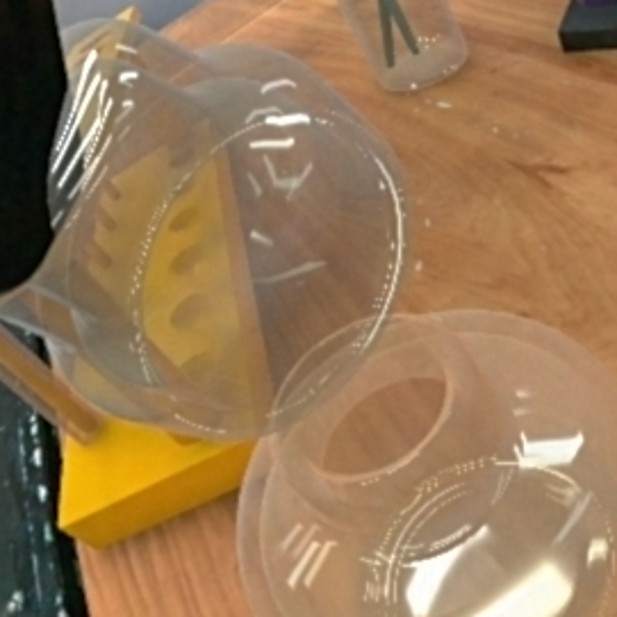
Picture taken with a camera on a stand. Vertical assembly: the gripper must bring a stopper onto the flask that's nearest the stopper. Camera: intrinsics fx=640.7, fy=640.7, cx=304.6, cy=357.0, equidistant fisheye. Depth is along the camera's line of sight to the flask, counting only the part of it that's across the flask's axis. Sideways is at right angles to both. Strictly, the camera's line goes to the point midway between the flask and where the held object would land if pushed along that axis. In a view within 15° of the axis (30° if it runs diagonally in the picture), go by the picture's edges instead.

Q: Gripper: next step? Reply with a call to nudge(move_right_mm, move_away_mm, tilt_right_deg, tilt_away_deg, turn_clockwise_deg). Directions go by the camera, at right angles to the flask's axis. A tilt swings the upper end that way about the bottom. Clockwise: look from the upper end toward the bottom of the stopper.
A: nudge(1.5, -0.7, 18, 17, 0)
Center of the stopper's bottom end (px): (250, 261)
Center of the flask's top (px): (362, 394)
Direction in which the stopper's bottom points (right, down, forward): [0.56, 0.21, 0.80]
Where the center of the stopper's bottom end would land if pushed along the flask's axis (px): (351, 397)
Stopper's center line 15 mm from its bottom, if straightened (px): (171, 155)
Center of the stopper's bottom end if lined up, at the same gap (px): (263, 256)
